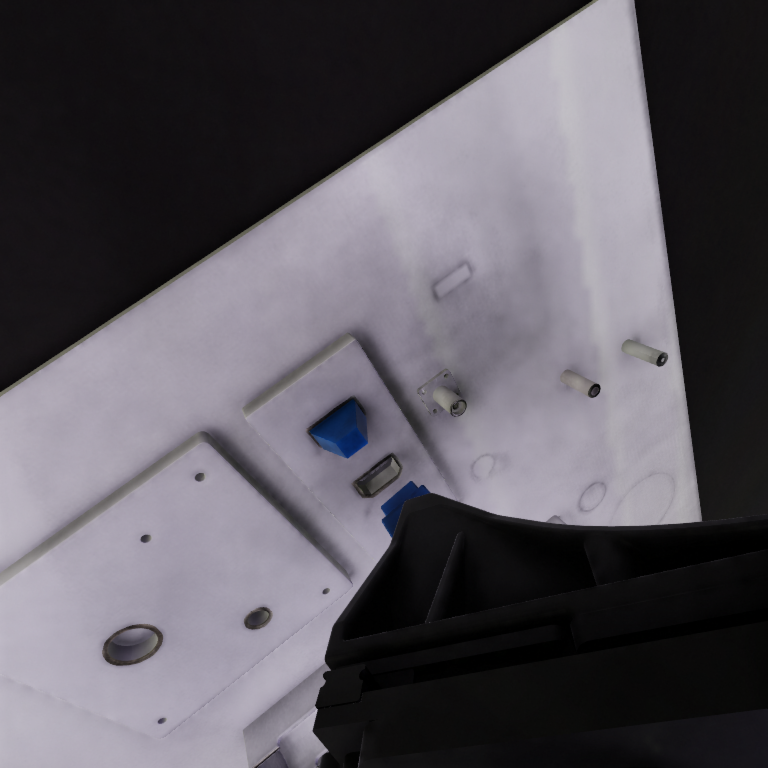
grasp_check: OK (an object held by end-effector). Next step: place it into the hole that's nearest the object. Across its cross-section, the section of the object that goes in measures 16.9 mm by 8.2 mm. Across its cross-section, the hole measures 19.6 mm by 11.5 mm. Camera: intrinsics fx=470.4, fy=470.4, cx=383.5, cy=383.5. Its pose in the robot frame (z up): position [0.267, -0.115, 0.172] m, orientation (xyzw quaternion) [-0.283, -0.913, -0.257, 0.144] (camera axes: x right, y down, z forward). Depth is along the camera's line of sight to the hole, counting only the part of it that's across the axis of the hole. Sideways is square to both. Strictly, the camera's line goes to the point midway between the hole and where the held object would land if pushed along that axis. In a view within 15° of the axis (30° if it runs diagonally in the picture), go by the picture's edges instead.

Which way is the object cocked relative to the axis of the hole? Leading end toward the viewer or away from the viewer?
away
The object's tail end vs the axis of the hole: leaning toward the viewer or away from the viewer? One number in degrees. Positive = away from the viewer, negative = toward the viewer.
-13
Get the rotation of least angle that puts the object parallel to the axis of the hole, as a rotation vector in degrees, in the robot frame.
[-13, 0, 0]
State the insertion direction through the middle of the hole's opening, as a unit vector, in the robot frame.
[0.00, 0.00, -1.00]
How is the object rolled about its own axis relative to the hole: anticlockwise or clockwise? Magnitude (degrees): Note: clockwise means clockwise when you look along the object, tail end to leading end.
anticlockwise, 4°
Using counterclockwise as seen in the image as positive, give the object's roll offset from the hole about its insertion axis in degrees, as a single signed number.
4
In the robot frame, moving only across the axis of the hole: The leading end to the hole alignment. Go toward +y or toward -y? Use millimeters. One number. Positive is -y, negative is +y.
0.8
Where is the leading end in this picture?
[401, 499]
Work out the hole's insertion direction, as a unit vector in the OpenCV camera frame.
[-0.41, -0.39, 0.83]
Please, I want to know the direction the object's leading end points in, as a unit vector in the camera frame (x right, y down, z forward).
[-0.30, -0.22, 0.93]
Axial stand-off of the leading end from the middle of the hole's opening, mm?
17.7 mm
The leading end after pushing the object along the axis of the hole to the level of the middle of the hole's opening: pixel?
[383, 476]
